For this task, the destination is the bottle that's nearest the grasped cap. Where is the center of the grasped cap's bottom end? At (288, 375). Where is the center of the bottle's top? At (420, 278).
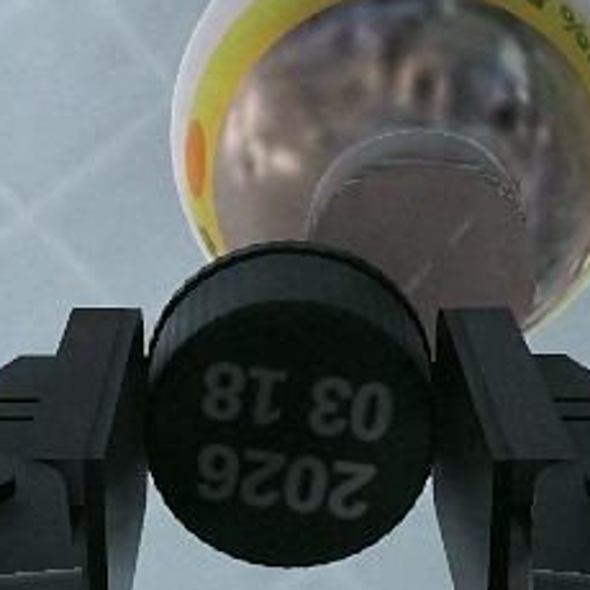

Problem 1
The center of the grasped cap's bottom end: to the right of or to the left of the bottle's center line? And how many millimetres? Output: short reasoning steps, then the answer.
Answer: Leading end at (288, 375), bottle at (420, 278)
Gap along the axis ≈ 6.1 mm
Pushed straight on, it lands at (290, 354)
Its miss has a component of 131.2 px left
Scale that way ≈ 9.23 px/mm
Offset = 131.2 / 9.23 = 14.2 mm
Answer: left, 14.2 mm

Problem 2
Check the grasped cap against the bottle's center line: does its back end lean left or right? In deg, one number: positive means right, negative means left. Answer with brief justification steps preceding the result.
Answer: Leading end at (288, 375)
10 mm back along its center line: (289, 413)
If it were straight, that would be at (285, 413)
The difference has a component of 4.5 px right
At about 9.97 px/mm, that's 4.5 / 9.97 = 0.5 mm
Its back end leans asin(0.5 / 10) = 3° that way, so its leading end points left
Answer: 3

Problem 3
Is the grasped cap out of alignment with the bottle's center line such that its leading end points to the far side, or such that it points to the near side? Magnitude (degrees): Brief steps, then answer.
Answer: If it were straight, the grasped cap would be seen about 23° from end-on
It's seen about 23° from end-on
Its back end leans 23 - 23 = 0°
Answer: 0°

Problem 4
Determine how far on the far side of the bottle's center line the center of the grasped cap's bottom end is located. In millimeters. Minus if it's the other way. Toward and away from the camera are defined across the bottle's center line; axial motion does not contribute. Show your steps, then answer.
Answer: Leading end at (288, 375), bottle at (420, 278)
Gap along the axis ≈ 6.1 mm
Pushed straight on, it lands at (290, 354)
Its miss has a component of 73.6 px to the far side
Scale that way ≈ 8.63 px/mm
Offset = 73.6 / 8.63 = 8.5 mm
Answer: 8.5

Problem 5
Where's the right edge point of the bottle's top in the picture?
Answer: (538, 276)

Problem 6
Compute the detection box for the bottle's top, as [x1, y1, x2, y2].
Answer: [304, 167, 536, 384]

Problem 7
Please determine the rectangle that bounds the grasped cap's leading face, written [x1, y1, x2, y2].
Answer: [145, 238, 432, 504]

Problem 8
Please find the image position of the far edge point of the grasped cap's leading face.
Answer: (293, 504)

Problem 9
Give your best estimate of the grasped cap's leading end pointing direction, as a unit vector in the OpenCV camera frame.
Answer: [0.03, -0.31, 0.95]
